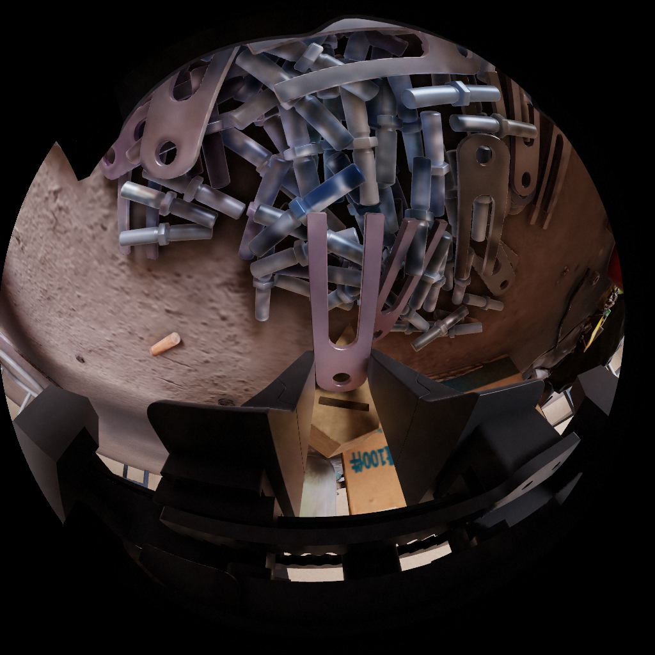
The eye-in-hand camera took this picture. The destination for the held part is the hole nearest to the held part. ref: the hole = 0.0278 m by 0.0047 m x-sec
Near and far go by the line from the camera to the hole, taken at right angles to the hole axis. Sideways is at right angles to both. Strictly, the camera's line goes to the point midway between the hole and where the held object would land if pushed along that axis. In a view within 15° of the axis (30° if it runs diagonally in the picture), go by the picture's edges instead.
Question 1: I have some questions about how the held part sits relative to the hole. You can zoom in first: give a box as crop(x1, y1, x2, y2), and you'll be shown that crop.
crop(220, 200, 480, 460)
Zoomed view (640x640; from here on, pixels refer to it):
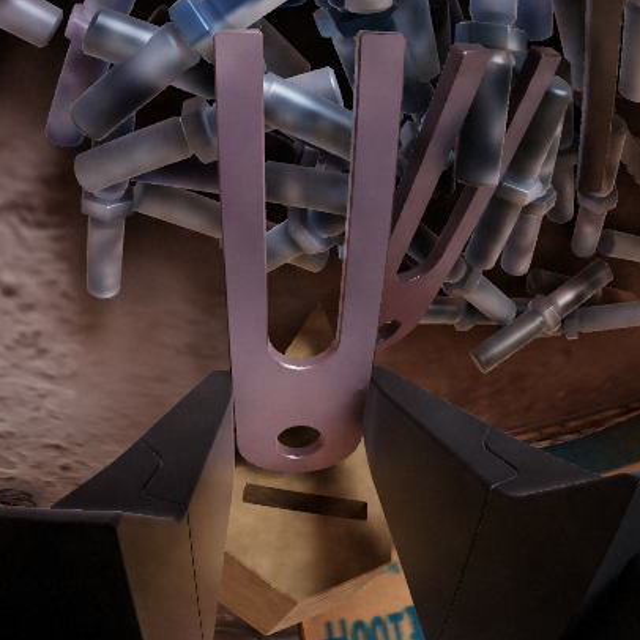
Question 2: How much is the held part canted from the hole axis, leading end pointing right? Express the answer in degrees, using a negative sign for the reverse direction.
14.7
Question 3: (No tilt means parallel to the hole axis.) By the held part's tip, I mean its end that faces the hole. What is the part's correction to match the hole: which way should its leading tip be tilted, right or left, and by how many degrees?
Left, 14.7 degrees
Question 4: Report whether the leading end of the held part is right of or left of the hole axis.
Left
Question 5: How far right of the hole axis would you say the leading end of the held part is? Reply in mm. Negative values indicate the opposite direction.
-5.2
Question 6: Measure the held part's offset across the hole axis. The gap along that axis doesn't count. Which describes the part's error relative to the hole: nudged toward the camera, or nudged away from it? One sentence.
It's nudged away from the camera.
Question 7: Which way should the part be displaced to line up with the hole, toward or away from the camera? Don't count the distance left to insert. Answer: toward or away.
toward
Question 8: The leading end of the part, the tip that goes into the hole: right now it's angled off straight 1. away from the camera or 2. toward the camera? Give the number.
2
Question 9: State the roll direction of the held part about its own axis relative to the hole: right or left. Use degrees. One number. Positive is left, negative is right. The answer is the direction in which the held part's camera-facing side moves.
-6.8
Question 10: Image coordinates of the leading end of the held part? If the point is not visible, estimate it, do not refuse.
(297, 468)
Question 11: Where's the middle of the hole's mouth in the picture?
(306, 502)
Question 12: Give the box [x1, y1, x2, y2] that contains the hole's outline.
[241, 482, 367, 520]
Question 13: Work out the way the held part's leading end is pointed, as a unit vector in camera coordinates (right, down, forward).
[0.01, 0.83, 0.56]
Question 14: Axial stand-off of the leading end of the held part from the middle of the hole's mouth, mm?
3.6 mm
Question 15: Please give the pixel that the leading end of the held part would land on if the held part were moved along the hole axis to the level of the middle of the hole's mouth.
(293, 475)
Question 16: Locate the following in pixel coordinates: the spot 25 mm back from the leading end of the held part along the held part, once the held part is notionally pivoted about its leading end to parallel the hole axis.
(327, 405)
